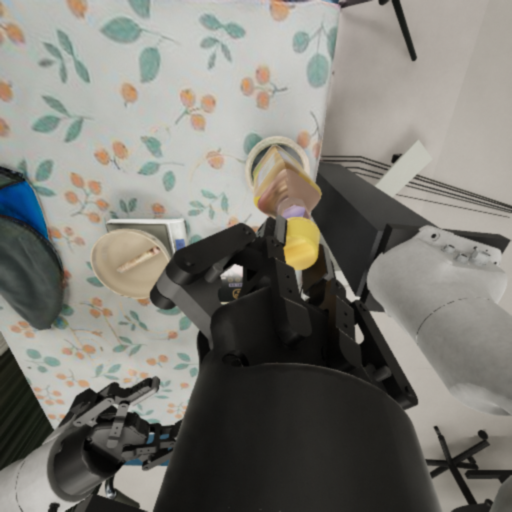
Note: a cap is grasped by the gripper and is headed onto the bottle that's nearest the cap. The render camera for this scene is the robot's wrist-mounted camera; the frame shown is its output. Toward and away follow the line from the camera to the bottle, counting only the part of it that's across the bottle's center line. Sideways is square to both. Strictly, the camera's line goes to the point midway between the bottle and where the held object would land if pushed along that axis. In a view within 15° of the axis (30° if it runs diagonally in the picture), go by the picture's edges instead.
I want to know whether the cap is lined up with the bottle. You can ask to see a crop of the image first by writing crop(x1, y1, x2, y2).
crop(250, 160, 350, 260)
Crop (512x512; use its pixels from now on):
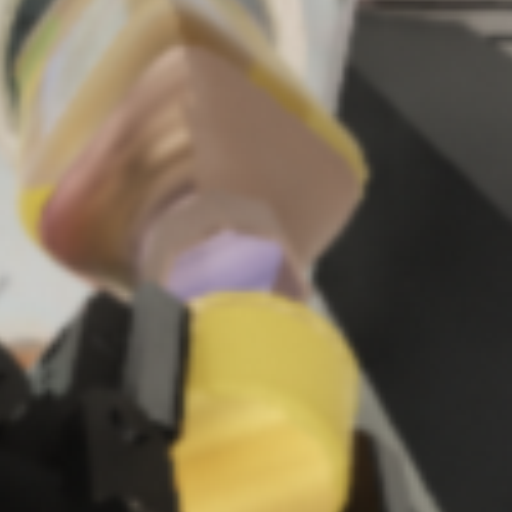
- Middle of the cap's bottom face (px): (243, 387)
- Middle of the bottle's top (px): (230, 300)
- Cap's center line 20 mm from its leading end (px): (231, 474)
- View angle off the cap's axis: 36°
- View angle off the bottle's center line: 22°
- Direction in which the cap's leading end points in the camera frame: [0.19, -0.64, 0.75]
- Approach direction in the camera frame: [-0.01, -0.48, 0.88]
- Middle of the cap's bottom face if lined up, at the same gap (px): (263, 386)
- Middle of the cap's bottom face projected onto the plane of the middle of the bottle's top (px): (213, 300)
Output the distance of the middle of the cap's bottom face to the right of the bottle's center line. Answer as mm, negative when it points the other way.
-2.7
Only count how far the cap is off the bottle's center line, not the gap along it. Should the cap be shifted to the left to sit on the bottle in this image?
No
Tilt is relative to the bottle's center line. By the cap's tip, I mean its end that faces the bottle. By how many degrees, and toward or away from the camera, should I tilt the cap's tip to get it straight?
7 degrees, away from the camera.
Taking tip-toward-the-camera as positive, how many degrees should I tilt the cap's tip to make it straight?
-7 degrees
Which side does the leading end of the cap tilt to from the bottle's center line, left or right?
Right
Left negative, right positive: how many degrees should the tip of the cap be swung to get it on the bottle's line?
-15°
